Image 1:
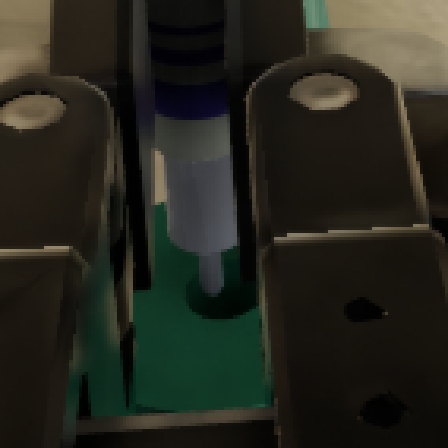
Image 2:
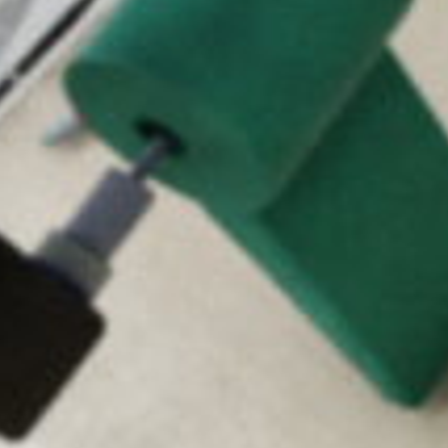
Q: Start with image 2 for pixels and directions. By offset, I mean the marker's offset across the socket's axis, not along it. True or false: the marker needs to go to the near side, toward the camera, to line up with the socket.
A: False

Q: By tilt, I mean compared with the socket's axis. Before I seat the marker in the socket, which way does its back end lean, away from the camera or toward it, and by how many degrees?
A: Away from the camera, by 8 degrees.

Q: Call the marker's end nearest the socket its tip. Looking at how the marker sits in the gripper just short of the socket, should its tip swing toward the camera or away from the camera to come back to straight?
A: Its tip should swing 8° away from the camera.

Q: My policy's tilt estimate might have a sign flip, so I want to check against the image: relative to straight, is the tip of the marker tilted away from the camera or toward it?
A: The tip is tilted toward the camera.
